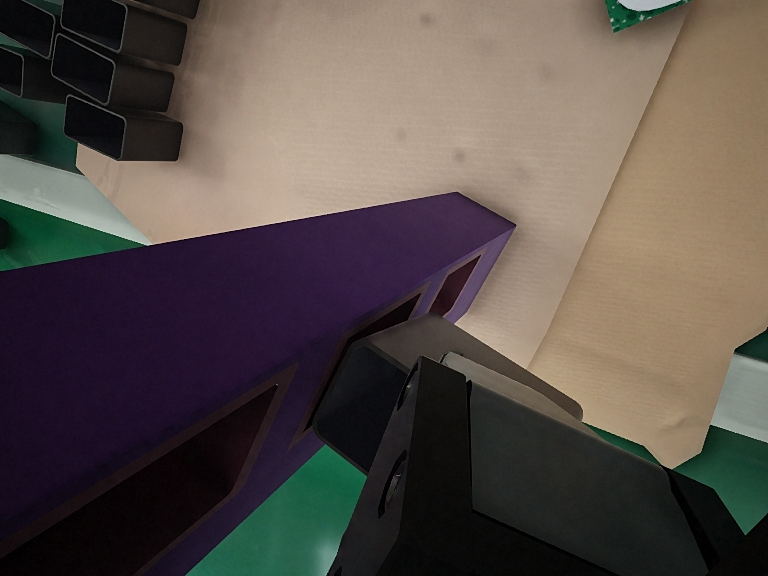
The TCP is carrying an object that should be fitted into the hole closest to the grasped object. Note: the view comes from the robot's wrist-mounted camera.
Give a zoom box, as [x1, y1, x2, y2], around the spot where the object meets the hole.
[230, 190, 500, 460]
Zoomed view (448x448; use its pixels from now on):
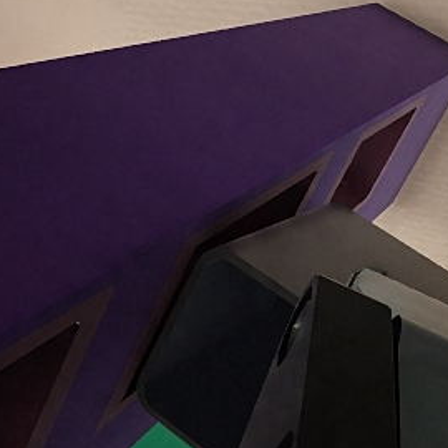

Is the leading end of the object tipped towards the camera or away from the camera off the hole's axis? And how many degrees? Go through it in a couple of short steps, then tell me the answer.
Leading end at (240, 283)
10 mm back along its center line: (288, 317)
If it were straight, that would be at (289, 317)
The difference has a component of 0.5 px towards the camera
At about 0.77 px/mm, that's 0.5 / 0.77 = 0.6 mm
Its back end leans asin(0.6 / 10) = 3° that way, so its leading end points away from the camera
Final answer: 3° away

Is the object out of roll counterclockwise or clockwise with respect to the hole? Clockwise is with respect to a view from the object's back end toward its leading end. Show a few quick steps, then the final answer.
Across its leading end, its midline runs from (206, 347) to (275, 216)
Matched to the hole, that would run from (210, 344) to (271, 218)
So it's rolled about 6° clockwise
Final answer: clockwise

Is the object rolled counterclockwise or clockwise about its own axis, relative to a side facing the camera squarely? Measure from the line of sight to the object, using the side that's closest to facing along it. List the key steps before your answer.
Across its leading end, its midline runs from (206, 347) to (275, 216)
Square to the camera, that would run from (194, 350) to (284, 218)
So it's rolled about 24° counterclockwise
Final answer: counterclockwise

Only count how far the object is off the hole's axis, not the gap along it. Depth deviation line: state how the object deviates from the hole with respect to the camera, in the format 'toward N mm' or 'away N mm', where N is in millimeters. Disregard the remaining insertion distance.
toward 5.0 mm

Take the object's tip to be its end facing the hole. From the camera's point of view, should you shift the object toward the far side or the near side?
The far side

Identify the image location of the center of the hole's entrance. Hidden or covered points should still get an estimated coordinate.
(230, 273)

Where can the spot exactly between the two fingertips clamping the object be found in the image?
(357, 390)

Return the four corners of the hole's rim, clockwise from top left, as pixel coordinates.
(196, 246), (319, 168), (254, 291), (120, 403)

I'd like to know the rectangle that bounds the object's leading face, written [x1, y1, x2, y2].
[129, 197, 326, 393]

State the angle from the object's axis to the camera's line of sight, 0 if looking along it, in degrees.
75

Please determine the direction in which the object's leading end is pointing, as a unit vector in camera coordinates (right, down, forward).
[-0.80, -0.51, 0.31]

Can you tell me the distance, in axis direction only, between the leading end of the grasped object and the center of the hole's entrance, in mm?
3.4

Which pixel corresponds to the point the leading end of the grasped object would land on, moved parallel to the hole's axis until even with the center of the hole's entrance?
(223, 272)

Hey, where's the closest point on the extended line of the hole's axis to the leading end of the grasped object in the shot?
(246, 283)
